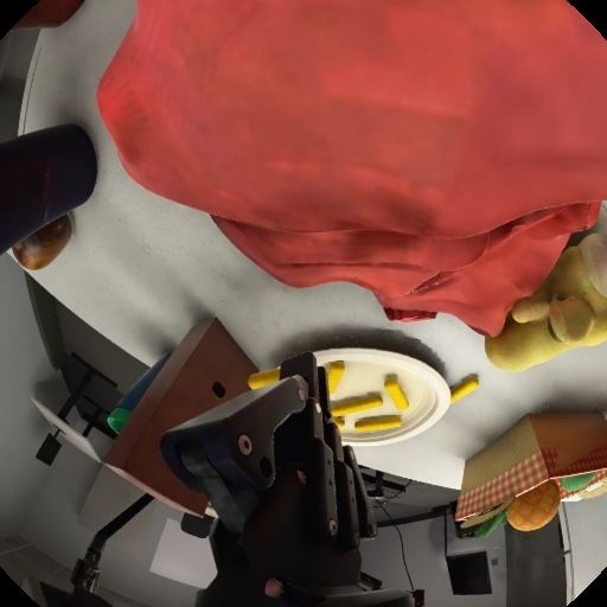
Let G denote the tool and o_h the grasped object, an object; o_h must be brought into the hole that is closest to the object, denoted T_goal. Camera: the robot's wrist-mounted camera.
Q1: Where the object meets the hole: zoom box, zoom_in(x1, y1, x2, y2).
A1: zoom_in(180, 330, 300, 450)
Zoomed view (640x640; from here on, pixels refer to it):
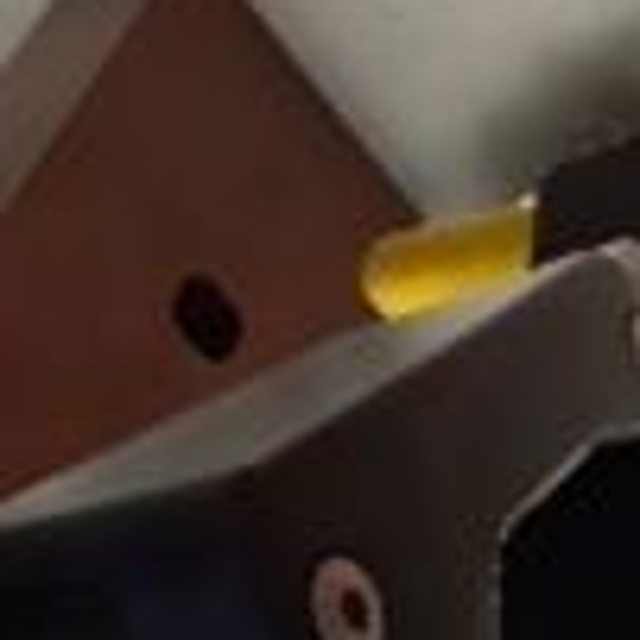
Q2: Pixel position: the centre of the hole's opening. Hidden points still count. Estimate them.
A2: (207, 318)
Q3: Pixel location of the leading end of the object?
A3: (381, 287)
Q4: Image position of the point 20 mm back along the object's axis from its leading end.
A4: (513, 259)
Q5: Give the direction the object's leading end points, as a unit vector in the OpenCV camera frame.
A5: [-0.87, 0.31, 0.37]
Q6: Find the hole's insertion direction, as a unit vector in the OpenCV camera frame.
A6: [-0.86, 0.30, 0.41]
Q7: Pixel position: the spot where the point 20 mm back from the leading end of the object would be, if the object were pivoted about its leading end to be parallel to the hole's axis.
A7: (511, 263)
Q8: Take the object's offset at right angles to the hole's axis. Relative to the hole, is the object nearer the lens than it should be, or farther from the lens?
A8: Nearer
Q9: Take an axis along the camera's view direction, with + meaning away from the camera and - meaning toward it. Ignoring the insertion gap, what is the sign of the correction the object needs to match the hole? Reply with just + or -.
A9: +
